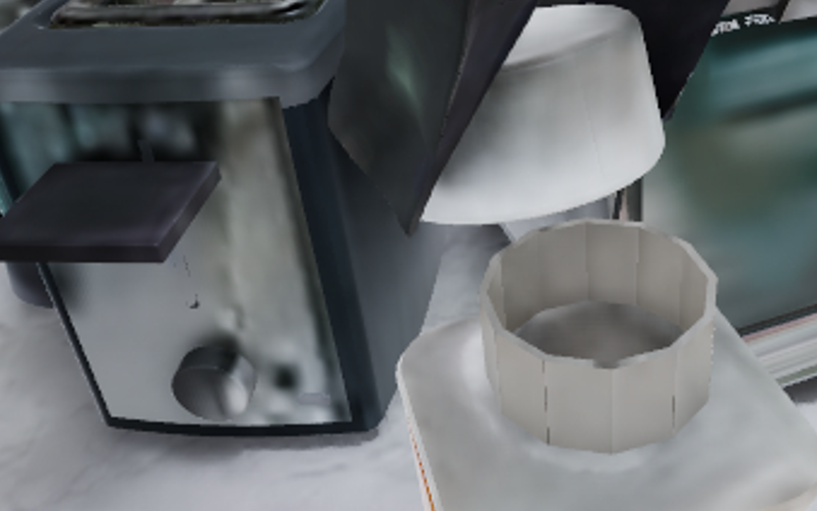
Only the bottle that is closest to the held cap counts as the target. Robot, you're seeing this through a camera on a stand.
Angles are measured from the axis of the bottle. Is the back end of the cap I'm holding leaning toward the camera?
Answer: No.

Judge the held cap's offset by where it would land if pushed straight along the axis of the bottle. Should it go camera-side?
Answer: Yes.

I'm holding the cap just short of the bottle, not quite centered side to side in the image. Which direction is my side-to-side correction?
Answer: Rightward.

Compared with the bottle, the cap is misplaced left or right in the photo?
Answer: Left

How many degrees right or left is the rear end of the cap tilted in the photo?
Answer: 8.1° left.

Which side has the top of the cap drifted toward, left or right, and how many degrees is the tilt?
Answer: Left, 8.1°

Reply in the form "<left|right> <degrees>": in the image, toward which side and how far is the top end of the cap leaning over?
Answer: left 8.1
